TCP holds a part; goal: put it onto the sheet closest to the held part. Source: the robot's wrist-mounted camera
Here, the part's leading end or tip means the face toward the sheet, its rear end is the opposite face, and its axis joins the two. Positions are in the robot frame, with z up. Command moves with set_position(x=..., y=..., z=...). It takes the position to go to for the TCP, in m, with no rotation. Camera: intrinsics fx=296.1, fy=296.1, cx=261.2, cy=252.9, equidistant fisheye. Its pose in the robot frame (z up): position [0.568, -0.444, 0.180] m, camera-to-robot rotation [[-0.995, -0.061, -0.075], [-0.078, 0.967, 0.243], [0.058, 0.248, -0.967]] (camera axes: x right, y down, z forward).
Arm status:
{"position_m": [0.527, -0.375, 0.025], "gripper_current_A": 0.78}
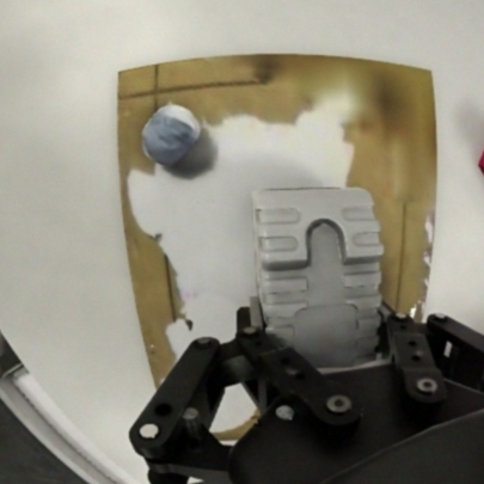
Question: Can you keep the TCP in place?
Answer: set_position(x=0.527, y=-0.375, z=0.025)

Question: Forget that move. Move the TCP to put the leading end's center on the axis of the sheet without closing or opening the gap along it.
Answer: set_position(x=0.533, y=-0.384, z=0.025)

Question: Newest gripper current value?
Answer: 0.78 A
